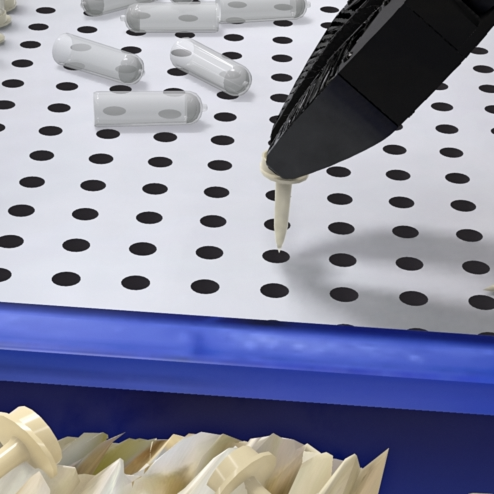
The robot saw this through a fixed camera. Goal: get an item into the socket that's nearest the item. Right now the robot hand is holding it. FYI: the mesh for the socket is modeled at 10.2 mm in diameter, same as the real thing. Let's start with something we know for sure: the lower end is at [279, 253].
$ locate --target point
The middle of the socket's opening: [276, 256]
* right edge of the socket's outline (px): [290, 257]
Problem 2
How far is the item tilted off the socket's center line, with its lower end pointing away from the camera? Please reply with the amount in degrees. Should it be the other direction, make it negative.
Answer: -3
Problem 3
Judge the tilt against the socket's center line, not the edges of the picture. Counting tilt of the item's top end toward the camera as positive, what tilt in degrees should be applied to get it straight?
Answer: 3°
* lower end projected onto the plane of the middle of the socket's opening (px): [278, 259]
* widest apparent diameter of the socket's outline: 28 px
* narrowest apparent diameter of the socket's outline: 14 px
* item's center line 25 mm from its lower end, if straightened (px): [282, 191]
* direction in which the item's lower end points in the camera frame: [-0.05, 0.90, 0.44]
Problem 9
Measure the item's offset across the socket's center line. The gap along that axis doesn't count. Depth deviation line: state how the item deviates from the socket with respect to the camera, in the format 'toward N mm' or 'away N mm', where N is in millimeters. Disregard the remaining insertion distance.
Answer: toward 3 mm
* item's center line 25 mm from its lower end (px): [283, 190]
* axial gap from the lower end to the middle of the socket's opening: 3 mm
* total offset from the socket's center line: 3 mm
